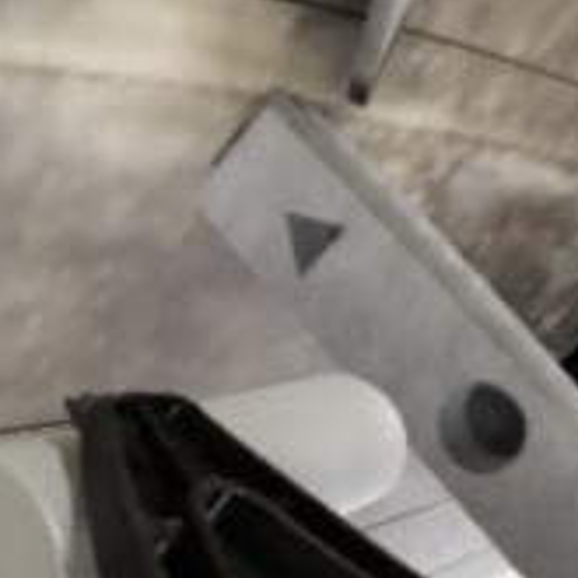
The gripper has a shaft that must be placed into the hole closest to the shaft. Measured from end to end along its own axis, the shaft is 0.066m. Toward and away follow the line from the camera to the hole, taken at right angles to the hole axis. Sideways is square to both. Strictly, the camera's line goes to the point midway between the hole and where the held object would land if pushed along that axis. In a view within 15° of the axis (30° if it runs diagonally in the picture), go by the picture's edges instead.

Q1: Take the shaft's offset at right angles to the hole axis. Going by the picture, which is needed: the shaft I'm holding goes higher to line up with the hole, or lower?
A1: lower

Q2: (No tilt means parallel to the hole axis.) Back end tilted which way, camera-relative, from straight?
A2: Away from the camera.
